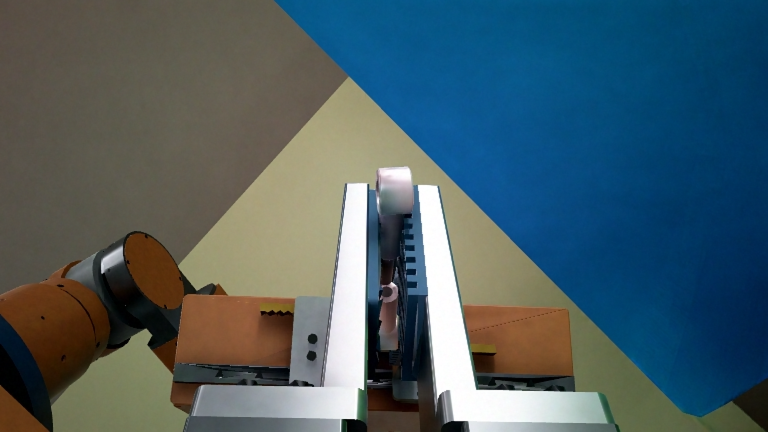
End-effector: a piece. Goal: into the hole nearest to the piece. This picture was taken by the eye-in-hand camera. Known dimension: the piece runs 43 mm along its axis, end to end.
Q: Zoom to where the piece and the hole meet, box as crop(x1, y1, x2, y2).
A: crop(320, 200, 420, 300)
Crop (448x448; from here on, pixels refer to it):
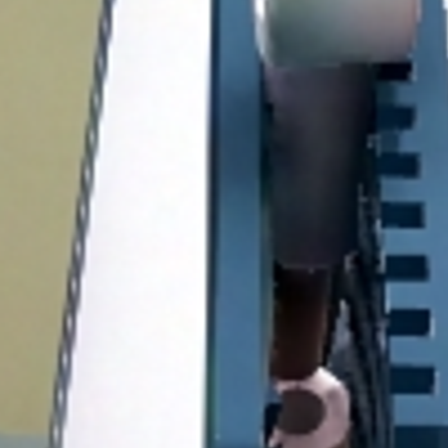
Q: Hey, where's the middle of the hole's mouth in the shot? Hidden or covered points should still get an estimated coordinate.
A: (296, 412)
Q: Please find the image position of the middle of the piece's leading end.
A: (292, 361)
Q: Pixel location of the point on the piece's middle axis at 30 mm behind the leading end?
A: (322, 54)
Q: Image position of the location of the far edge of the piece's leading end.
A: (295, 337)
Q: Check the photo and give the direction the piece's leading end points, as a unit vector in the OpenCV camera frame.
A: [-0.05, 0.59, 0.81]
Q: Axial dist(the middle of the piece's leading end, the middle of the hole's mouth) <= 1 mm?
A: No
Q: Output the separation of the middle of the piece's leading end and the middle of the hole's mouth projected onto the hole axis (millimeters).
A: 3 mm
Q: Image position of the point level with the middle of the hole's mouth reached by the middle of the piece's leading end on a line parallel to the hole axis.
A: (290, 385)
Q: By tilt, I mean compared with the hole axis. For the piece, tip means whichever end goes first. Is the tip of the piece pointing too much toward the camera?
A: Yes
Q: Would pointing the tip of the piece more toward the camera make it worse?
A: Yes
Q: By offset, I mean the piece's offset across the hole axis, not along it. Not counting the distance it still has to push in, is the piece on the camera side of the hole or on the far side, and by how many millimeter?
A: On the far side, 2 mm.
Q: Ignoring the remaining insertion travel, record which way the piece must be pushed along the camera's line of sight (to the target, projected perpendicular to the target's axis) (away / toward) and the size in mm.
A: Toward, 2 mm
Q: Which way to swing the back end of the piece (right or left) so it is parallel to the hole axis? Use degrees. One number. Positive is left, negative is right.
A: -1
